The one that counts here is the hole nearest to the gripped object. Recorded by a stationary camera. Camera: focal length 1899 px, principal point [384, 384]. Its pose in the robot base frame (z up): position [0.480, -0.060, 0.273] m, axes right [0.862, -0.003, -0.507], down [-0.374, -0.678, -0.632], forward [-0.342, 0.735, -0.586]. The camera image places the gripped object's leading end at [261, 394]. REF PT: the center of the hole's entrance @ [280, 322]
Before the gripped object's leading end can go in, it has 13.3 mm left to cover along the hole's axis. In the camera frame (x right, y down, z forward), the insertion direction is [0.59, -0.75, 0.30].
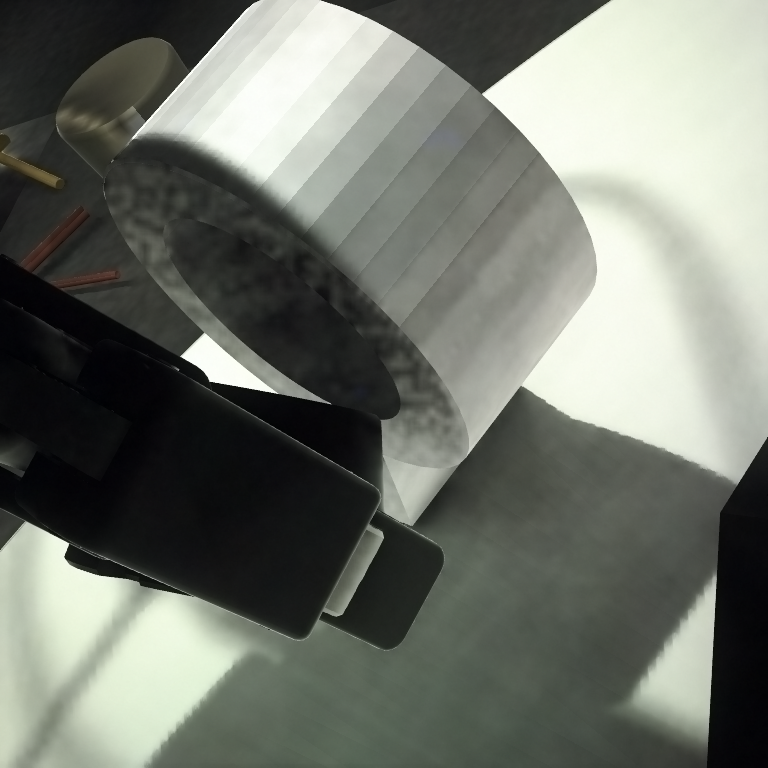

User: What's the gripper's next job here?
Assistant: Tilt the gripped object's rear end 29° left and 12° towards the camera, pivoting on its leading end. Shift the gripped object 6.0 mm left and 0.9 mm towards the camera. Then guide it straight in.

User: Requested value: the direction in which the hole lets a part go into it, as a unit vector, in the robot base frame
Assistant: [0.69, 0.72, 0.00]

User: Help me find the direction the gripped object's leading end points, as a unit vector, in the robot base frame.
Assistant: [0.51, 0.70, 0.50]

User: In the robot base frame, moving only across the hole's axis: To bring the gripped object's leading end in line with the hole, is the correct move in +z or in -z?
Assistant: +z

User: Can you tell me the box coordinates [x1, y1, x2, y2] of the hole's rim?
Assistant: [163, 218, 400, 419]

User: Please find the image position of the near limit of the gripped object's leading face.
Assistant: [278, 393]

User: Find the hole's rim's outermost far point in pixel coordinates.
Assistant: [256, 353]

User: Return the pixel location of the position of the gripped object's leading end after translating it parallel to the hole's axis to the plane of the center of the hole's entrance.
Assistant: [303, 342]
